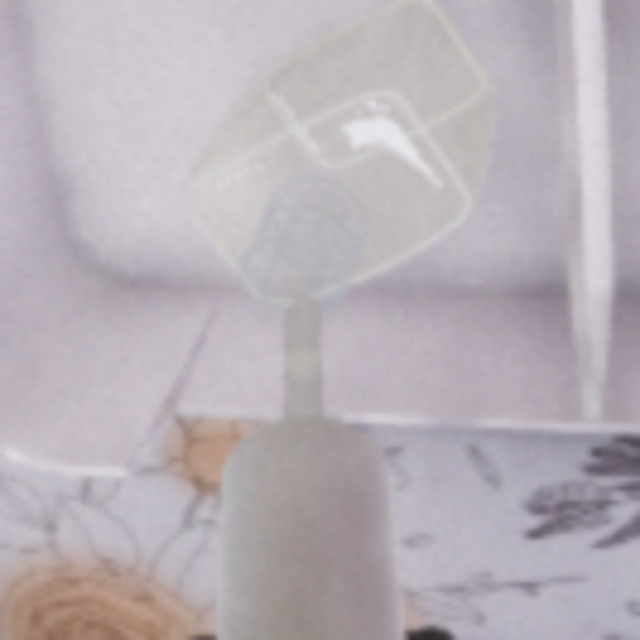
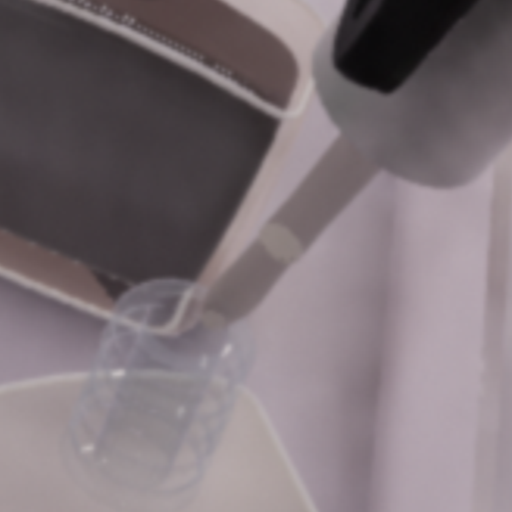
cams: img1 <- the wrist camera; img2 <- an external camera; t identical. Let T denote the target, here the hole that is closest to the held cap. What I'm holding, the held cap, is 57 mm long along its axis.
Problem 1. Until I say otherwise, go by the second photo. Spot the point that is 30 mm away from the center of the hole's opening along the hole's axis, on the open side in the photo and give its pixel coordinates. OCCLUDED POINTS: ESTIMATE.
(307, 38)

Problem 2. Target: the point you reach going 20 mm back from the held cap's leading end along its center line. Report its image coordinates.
(350, 163)

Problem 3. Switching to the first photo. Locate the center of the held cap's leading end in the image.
(301, 301)

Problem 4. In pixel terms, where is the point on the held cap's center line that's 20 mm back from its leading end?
(304, 429)

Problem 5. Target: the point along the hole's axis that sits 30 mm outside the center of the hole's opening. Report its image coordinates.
(214, 476)

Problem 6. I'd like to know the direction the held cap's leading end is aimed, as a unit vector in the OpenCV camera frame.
[-0.01, -0.63, 0.77]

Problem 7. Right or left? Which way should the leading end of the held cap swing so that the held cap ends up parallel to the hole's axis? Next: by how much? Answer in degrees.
13° right

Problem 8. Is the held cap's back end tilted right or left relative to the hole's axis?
right

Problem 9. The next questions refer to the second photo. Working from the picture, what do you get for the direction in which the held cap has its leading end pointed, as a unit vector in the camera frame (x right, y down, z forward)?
[-0.50, 0.59, 0.64]

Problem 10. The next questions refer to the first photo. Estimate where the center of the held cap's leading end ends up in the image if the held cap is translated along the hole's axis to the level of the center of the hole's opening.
(304, 292)

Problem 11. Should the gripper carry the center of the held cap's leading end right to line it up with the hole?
no

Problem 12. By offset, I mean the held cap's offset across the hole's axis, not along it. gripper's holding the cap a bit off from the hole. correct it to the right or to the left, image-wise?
to the left

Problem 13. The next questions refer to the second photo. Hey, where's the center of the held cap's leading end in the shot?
(212, 320)

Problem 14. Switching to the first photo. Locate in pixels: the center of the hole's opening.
(289, 288)

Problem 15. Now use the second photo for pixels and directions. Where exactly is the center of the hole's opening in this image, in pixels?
(187, 326)

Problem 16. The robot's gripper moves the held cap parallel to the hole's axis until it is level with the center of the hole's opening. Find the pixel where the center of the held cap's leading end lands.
(206, 335)

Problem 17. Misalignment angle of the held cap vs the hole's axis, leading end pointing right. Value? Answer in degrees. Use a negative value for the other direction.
-14

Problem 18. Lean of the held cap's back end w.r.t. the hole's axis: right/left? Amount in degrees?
14° right
